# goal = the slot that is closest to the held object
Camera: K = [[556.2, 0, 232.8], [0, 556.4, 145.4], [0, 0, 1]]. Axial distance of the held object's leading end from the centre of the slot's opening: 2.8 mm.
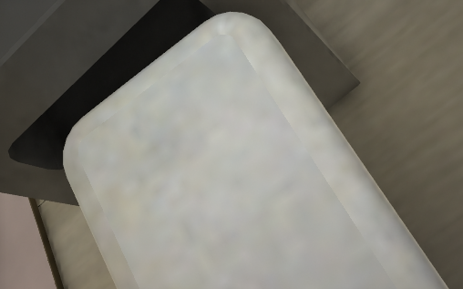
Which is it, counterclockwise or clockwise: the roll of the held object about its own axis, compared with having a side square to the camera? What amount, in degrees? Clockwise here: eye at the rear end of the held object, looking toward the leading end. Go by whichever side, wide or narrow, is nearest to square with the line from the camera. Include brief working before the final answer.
Across its leading end, its midline runs from (78, 134) to (237, 14)
Square to the camera, that would run from (64, 126) to (243, 27)
So it's rolled about 16° counterclockwise
Final answer: 16 degrees counterclockwise

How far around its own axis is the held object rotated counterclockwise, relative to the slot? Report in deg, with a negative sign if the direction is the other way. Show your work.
Across its leading end, its midline runs from (78, 134) to (237, 14)
Matched to the slot, that would run from (84, 135) to (233, 10)
So it's rolled about 5° clockwise
Final answer: -5

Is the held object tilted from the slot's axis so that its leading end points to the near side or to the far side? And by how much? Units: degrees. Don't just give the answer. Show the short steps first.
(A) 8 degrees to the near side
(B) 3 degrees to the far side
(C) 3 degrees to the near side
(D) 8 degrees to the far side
Leading end at (155, 76)
30 mm back along its center line: (247, 238)
If it were straight, that would be at (242, 231)
The difference has a component of 9.4 px to the far side
At about 2.35 px/mm, that's 9.4 / 2.35 = 4.0 mm
Its rear end leans asin(4.0 / 30) = 8° that way, so its leading end points to the near side
Final answer: A

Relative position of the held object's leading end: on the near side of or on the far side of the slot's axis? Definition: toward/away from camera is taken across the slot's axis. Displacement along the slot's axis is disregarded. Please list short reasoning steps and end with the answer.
Leading end at (155, 76), slot at (115, 90)
Gap along the axis ≈ 2.8 mm
Pushed straight in, it lands at (148, 64)
Its miss has a component of 8.5 px to the near side
Scale that way ≈ 3.84 px/mm
Offset = 8.5 / 3.84 = 2.2 mm
Final answer: Near side

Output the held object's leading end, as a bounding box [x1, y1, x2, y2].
[66, 5, 242, 136]

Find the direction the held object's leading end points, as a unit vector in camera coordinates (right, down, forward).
[-0.48, -0.81, 0.33]

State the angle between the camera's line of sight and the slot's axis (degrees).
52
